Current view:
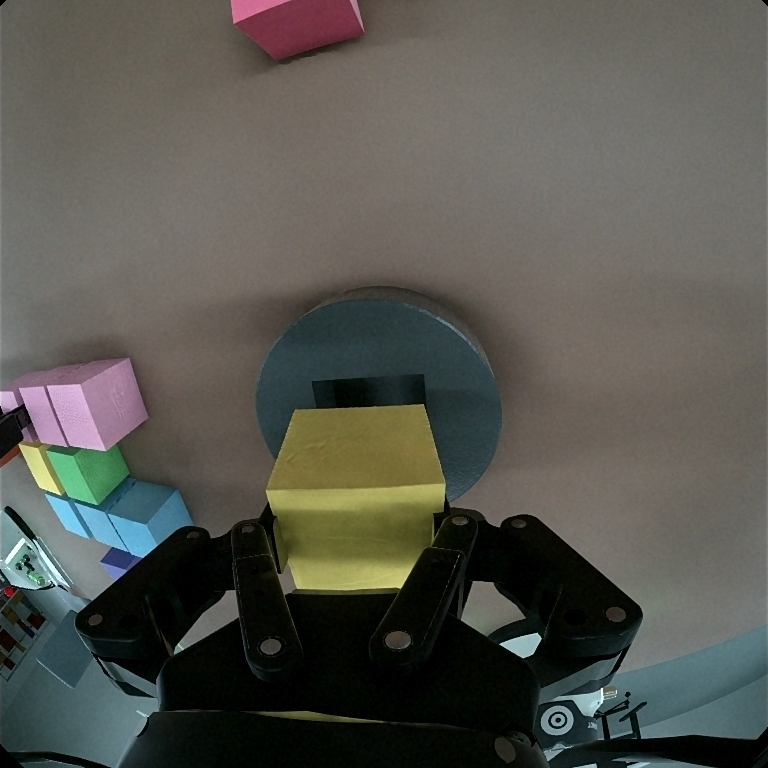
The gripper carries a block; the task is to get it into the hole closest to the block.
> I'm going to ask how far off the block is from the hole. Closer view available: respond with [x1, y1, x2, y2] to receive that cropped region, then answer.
[220, 300, 540, 620]
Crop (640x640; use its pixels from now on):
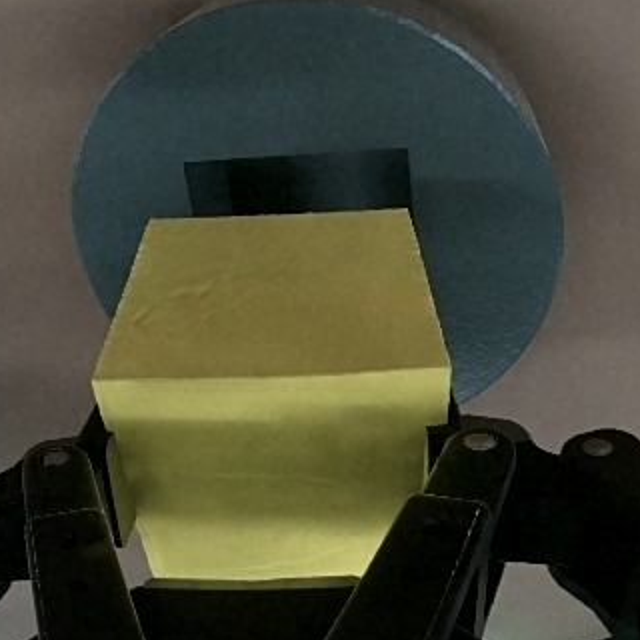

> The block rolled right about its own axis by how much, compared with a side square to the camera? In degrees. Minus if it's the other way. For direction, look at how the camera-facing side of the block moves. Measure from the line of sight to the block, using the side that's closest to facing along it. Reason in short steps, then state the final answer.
Across its leading end, its midline runs from (165, 319) to (406, 310)
Square to the camera, that would run from (164, 310) to (406, 320)
So it's rolled about 6° left
=> -6

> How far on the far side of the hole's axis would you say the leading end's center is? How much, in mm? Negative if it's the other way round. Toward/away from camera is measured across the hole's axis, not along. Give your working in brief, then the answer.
Leading end at (285, 316), hole at (305, 253)
Gap along the axis ≈ 32.2 mm
Pushed straight in, it lands at (305, 253)
Its miss has a component of 0.2 px closer to the camera
Scale that way ≈ 2.9 px/mm
Offset = 0.2 / 2.9 = 0.1 mm
=> -0.1

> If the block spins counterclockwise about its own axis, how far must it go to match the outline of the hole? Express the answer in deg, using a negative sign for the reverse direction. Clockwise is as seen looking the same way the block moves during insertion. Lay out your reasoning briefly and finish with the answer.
Across its leading end, its midline runs from (165, 319) to (406, 310)
Matched to the hole, that would run from (167, 327) to (406, 302)
So it's rolled about 5° clockwise
=> 5

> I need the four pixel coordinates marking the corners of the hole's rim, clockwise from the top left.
(181, 161), (408, 147), (422, 336), (220, 339)

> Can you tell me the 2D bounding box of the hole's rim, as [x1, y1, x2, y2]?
[181, 147, 422, 339]

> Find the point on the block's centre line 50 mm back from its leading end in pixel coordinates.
(280, 460)

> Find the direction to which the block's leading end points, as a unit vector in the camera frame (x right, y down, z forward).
[-0.03, -0.42, 0.91]

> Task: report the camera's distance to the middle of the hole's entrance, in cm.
21.7 cm

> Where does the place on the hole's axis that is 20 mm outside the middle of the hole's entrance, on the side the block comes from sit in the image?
(293, 290)

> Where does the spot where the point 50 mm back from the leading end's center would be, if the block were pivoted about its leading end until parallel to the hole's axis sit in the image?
(240, 455)

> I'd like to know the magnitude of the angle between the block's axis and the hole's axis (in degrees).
9 degrees
